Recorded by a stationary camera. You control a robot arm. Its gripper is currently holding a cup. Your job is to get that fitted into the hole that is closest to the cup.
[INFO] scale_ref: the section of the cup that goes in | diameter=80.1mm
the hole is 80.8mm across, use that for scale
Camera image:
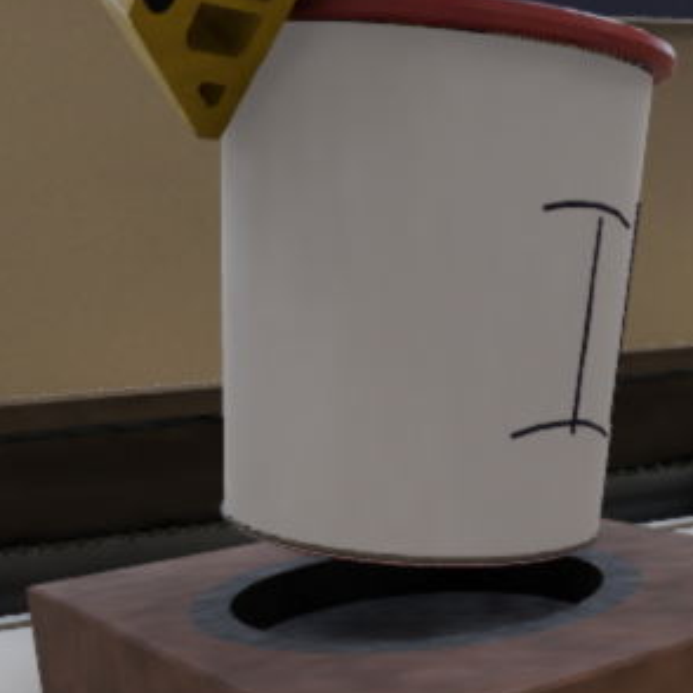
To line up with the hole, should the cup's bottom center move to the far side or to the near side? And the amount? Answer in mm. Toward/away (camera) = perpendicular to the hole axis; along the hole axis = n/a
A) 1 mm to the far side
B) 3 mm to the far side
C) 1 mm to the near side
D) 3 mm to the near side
B
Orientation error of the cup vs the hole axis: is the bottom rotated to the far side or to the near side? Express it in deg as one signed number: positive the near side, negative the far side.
-2
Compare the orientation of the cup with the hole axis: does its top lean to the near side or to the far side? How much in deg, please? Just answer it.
2° to the near side
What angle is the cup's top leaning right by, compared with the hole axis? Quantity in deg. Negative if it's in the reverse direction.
+8
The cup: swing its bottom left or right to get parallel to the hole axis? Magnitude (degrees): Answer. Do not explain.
8° right
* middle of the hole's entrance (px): (419, 586)
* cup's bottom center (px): (414, 523)
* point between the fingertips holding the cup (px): (228, 130)
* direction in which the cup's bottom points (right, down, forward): [-0.08, 0.97, 0.24]
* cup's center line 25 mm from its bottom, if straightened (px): (404, 406)
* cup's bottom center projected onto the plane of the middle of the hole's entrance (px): (419, 590)
